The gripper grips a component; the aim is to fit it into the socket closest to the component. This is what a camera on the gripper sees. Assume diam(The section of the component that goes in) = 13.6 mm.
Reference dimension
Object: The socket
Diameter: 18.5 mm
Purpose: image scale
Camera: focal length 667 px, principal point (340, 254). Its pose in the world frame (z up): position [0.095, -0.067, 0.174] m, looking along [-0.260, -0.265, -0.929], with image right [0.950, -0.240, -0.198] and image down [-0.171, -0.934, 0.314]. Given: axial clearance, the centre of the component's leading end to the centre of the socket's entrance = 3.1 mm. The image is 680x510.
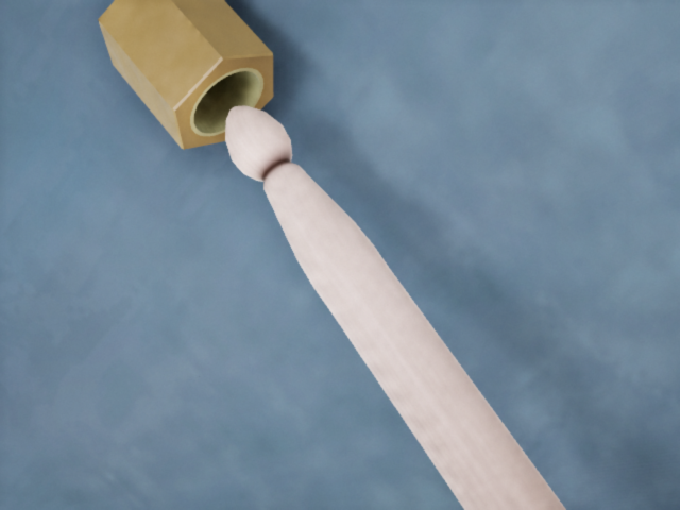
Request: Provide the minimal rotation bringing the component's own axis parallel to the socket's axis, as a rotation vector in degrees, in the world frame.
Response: [4, 4, 3]
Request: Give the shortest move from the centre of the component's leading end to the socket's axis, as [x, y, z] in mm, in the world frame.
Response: [-0.2, -0.8, -1.3]
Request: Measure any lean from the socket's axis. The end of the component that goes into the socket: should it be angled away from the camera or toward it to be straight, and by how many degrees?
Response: Toward the camera, 4°
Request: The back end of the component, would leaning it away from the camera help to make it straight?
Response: Yes
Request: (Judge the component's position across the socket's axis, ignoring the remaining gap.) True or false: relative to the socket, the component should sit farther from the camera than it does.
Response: True
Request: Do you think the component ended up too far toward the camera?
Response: Yes
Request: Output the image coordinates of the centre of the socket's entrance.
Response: (227, 103)
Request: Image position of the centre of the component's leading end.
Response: (233, 109)
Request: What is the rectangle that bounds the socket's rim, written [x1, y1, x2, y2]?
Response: [193, 71, 260, 133]
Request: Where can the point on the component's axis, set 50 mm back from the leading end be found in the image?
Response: (356, 280)
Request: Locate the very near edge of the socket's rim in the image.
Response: (212, 86)
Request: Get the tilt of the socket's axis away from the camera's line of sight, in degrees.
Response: 59°
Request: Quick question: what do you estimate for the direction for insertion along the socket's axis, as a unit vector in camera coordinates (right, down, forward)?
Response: [-0.63, -0.73, 0.26]
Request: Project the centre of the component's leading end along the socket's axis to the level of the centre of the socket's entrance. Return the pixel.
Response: (225, 100)
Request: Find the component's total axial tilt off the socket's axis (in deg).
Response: 6°
